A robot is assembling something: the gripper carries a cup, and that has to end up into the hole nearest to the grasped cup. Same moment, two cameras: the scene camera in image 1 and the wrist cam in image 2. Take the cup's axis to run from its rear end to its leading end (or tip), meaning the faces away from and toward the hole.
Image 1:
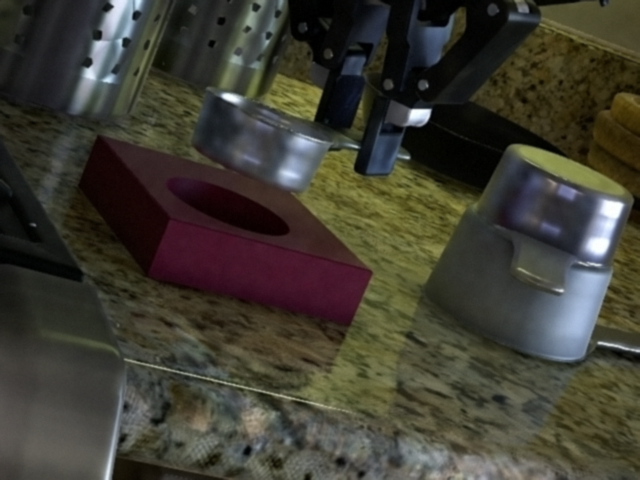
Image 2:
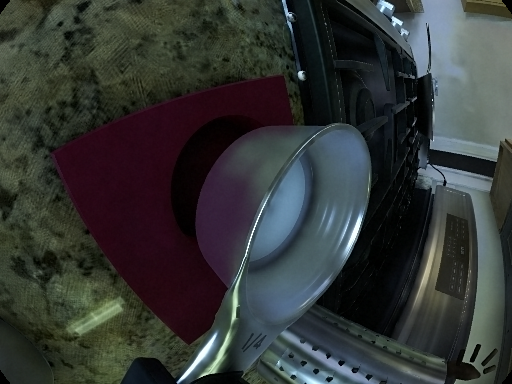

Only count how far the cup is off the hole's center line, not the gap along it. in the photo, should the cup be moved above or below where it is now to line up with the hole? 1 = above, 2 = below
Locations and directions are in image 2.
1
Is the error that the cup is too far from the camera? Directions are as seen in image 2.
No
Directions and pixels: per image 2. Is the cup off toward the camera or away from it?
toward
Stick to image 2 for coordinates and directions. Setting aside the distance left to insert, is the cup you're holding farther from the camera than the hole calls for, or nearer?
Nearer
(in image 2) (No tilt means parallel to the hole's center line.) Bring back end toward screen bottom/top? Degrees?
Toward screen top, 5°
